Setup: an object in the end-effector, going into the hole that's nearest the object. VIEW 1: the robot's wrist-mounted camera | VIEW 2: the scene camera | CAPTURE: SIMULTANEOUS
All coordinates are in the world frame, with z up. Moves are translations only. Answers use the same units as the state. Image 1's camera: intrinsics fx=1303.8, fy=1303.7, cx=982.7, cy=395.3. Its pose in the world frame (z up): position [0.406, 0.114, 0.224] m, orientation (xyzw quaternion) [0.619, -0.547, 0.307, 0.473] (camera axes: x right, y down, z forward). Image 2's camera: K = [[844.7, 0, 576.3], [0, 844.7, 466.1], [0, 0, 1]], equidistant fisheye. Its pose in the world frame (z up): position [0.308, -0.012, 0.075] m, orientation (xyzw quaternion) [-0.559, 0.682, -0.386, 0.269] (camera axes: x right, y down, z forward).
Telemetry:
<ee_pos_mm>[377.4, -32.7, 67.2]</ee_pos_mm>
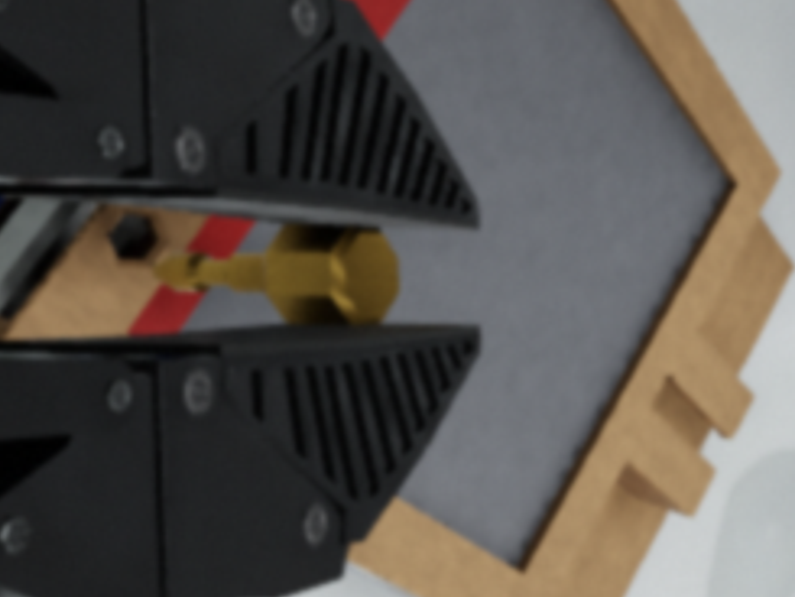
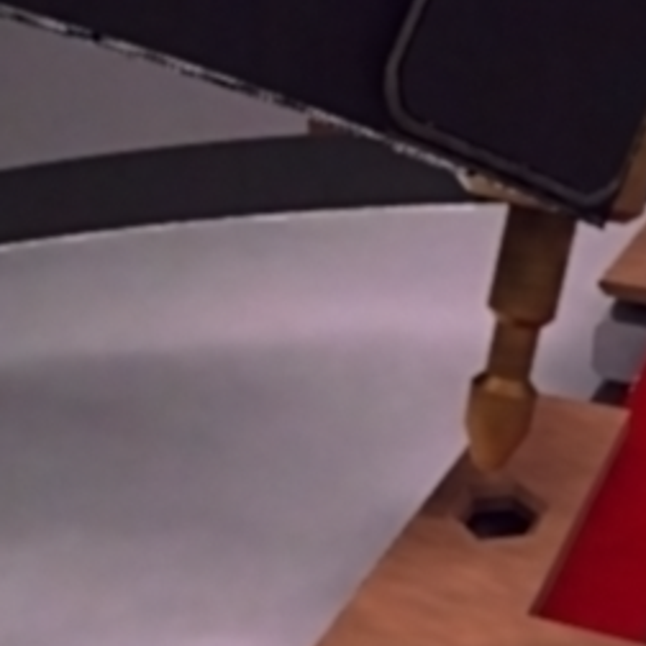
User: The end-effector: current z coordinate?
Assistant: 67.2

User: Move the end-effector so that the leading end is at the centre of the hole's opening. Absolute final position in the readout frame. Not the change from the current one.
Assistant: [381.0, -34.3, 59.7]

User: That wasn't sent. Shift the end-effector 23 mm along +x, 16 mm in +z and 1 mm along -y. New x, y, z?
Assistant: [400.4, -33.7, 83.2]
